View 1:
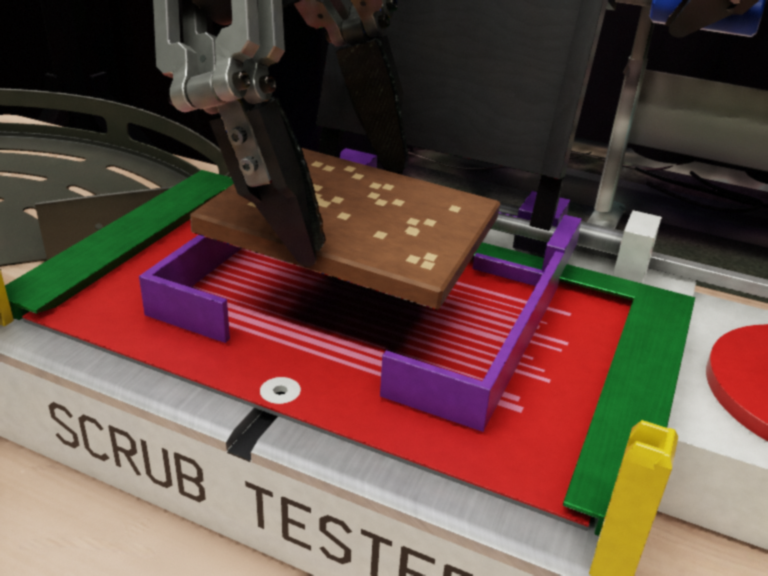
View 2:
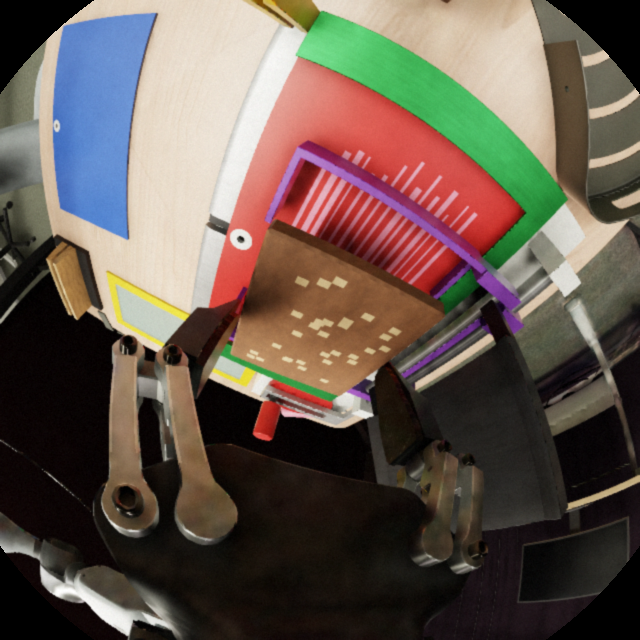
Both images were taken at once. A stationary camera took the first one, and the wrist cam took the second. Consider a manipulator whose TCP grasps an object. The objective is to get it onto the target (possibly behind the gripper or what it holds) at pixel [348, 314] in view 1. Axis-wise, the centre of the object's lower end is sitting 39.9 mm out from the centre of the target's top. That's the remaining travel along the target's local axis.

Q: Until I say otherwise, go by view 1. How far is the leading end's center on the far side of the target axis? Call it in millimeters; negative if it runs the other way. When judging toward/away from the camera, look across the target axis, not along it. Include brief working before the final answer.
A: View 1: leading end at (352, 226), target at (348, 314)
View 2: leading end at (318, 327), target at (320, 278)
Let g be the gap along the axis, d the offset away from view 1's camera, and s the offset to the right in view 1
s ≈ 0.7 mm
In view 1 it looks 36.2 mm out along the axis: 0.82 g + 0.57 d = 36.2
In view 2 it looks 6.1 mm across the axis (right is positive): 0.98 d + 0.21 s = 6.1
Solving: g = 39.9 mm, d = 6.1 mm
So: 6.1
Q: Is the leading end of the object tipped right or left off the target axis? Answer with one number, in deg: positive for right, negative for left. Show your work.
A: Leading end at (352, 226)
10 mm back along its center line: (354, 204)
If it were straight, that would be at (353, 204)
The difference has a component of 1.4 px right
At about 2.49 px/mm, that's 1.4 / 2.49 = 0.6 mm
Its back end leans asin(0.6 / 10) = 3° that way, so its leading end points left
So: -3
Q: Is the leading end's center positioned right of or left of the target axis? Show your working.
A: Leading end at (352, 226), target at (348, 314)
Gap along the axis ≈ 39.9 mm
Pushed straight on, it lands at (350, 306)
Its miss has a component of 1.6 px right
Scale that way ≈ 2.31 px/mm
Offset = 1.6 / 2.31 = 0.7 mm
So: right
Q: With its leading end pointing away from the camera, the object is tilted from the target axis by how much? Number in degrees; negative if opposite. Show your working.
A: If it were straight, the object would be seen about 62° from end-on
It's seen about 61° from end-on
Its back end leans 62 - 61 = 1° closer to the camera, so its leading end points farther from the camera
So: 1
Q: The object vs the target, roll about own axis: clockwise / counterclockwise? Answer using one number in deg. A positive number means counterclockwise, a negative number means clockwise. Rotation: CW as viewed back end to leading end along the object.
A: 3
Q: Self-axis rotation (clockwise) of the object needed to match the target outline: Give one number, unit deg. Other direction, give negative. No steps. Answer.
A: 3
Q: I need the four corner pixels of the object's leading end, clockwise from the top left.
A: (189, 233), (288, 161), (497, 219), (438, 312)
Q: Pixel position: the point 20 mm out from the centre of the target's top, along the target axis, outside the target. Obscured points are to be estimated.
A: (349, 275)
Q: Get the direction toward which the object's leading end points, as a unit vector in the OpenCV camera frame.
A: [-0.10, 0.83, 0.55]
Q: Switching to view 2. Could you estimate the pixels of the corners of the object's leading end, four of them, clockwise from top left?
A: (275, 216), (444, 302), (342, 385), (234, 343)
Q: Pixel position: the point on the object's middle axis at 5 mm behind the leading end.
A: (317, 334)
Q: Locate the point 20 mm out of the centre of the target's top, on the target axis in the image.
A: (314, 299)
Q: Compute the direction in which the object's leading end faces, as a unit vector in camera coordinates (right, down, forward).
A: [0.19, -0.75, 0.63]
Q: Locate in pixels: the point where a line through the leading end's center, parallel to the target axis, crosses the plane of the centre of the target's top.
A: (330, 280)
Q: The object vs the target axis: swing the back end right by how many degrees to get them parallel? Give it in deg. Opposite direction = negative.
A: 0
